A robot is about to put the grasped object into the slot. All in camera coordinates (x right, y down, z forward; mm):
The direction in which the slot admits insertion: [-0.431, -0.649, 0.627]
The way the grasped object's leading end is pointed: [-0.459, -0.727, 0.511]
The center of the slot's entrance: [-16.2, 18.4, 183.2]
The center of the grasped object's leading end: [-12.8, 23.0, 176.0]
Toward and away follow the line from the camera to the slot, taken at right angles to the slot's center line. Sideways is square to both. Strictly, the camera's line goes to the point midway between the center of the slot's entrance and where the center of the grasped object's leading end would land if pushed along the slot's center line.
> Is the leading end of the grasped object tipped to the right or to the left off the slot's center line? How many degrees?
0 degrees
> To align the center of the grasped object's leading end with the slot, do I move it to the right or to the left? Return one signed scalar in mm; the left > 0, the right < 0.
0.0
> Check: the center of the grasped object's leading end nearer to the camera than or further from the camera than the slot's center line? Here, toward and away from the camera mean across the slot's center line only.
nearer
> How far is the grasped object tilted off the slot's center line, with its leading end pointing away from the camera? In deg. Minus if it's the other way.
-8
